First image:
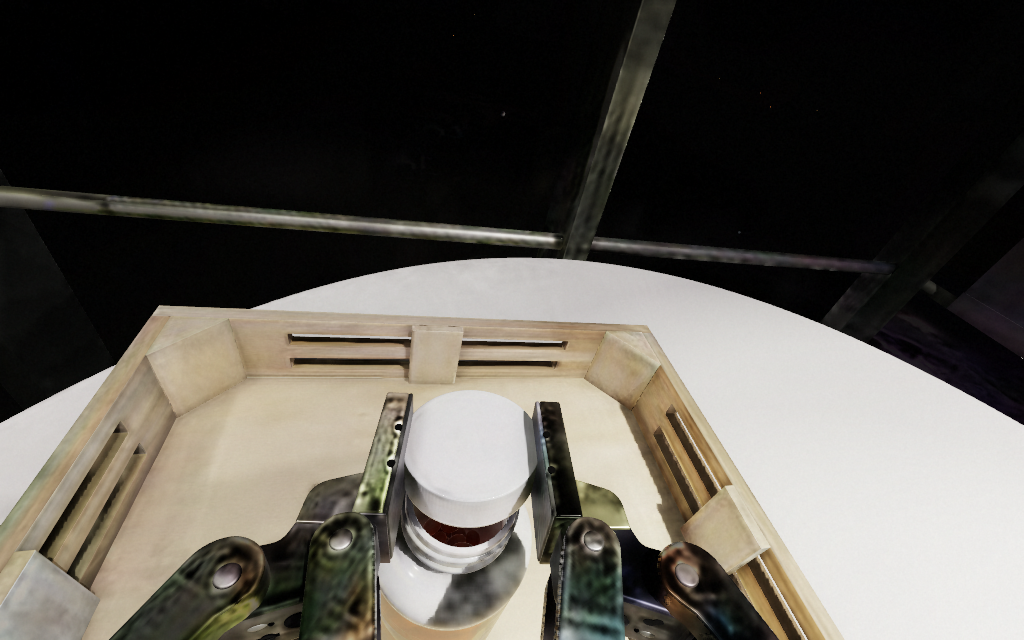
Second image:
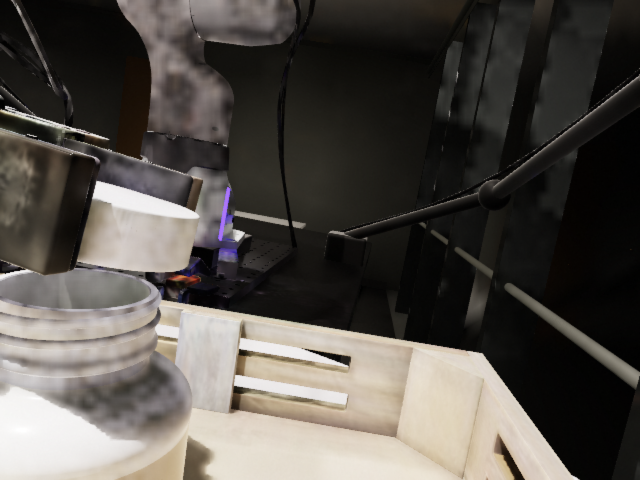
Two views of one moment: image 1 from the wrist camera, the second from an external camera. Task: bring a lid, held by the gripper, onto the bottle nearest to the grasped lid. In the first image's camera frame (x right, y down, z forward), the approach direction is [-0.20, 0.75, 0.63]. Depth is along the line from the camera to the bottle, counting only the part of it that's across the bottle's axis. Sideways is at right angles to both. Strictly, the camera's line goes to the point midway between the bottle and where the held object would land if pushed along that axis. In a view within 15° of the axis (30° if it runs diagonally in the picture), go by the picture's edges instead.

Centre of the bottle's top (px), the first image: [463, 492]
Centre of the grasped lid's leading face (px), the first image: [470, 463]
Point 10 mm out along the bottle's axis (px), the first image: [468, 475]
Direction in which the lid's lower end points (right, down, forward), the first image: [-0.11, 0.83, 0.54]
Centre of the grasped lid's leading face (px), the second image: [96, 243]
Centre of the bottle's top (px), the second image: [78, 287]
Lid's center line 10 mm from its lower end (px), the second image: [107, 199]
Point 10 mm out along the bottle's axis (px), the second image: [82, 243]
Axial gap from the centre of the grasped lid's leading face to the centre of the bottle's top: 11 mm
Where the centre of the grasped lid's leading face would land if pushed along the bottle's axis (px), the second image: [92, 290]
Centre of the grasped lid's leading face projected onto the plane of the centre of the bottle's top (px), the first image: [465, 481]
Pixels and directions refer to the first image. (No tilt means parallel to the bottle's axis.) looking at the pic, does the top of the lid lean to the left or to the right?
left
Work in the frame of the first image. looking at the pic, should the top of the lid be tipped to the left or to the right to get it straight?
right
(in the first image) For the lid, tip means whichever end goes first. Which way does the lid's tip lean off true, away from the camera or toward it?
Toward
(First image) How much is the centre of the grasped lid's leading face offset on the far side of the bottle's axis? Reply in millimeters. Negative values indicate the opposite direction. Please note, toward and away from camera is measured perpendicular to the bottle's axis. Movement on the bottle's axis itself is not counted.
+4
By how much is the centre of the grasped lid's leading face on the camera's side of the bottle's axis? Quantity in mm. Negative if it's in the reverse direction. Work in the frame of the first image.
-4
